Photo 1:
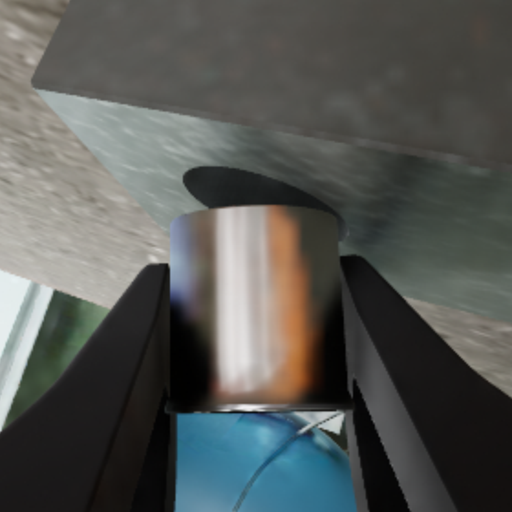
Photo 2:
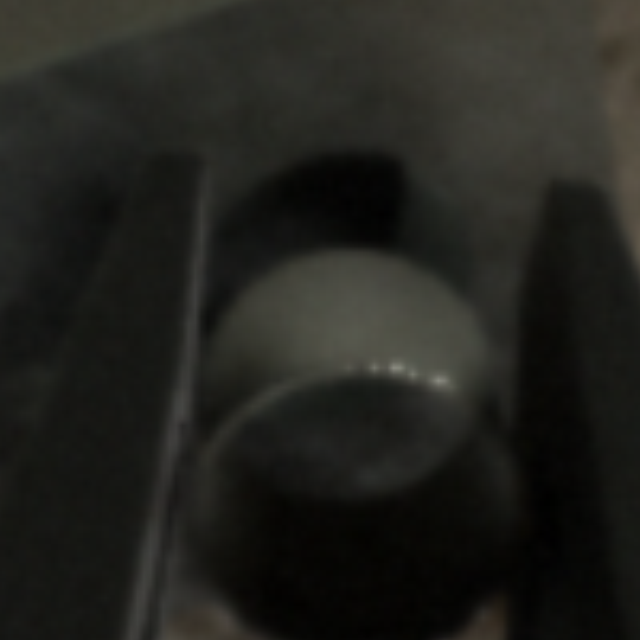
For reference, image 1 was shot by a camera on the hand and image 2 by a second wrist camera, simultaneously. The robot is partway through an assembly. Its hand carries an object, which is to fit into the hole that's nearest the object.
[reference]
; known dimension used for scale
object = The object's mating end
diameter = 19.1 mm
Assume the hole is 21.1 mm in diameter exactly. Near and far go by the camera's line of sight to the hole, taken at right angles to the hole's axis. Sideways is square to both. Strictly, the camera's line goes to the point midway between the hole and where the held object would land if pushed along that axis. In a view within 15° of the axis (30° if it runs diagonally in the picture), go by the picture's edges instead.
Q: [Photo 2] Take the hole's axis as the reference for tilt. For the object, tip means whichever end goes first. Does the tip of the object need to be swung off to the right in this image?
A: No.

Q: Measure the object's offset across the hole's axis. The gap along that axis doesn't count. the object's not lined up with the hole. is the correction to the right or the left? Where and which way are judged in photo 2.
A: to the right

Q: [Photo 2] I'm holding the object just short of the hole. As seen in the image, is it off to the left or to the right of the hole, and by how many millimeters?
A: To the left, 2.7 mm

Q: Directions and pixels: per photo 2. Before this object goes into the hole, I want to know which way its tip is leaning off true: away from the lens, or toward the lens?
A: Away from the lens

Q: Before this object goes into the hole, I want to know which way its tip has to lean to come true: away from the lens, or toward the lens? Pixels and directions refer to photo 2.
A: Toward the lens

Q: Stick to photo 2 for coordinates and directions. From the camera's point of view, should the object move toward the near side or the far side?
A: Toward the near side.

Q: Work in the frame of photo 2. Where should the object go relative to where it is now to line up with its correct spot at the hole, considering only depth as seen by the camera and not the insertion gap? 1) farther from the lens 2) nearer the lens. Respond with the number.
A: 2

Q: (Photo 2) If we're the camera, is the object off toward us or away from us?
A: away from us
